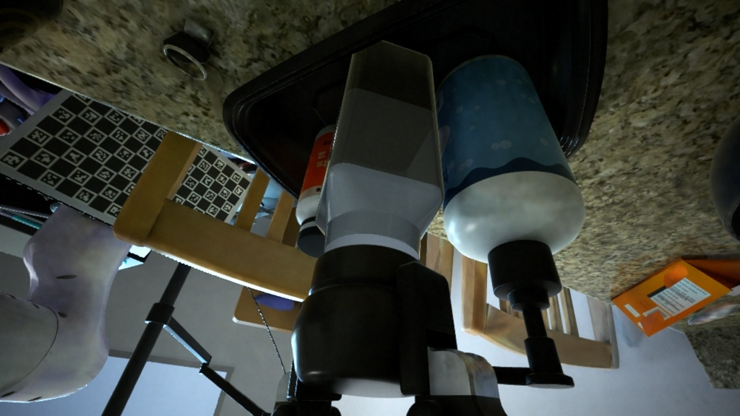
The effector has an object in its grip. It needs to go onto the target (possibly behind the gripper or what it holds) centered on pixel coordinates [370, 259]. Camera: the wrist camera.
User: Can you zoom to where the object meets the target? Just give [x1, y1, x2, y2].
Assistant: [220, 180, 450, 410]
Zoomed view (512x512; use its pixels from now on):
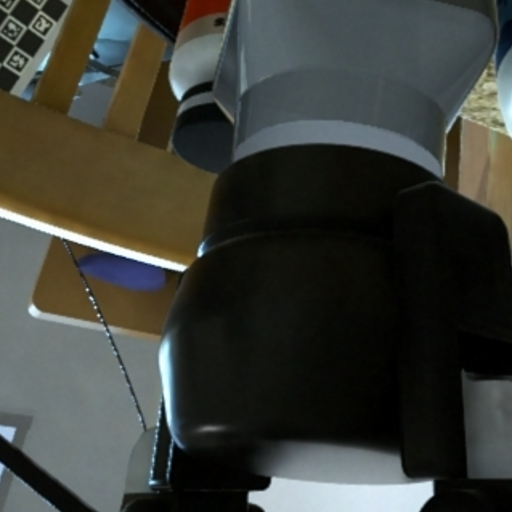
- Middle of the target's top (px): (335, 177)
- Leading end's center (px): (335, 207)
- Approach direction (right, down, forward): [0.08, -0.81, 0.58]
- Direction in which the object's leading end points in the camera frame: [0.08, -0.77, 0.63]
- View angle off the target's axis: 65°
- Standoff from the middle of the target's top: 6.4 mm
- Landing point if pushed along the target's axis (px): (337, 177)
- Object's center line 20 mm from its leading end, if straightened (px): (325, 315)
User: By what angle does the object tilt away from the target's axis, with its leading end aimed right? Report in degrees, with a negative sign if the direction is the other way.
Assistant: 0
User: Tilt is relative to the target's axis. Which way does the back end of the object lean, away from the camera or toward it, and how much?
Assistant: Toward the camera, 4 degrees.
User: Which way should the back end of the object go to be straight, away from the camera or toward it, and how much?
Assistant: Away from the camera, 4 degrees.
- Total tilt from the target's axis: 4°
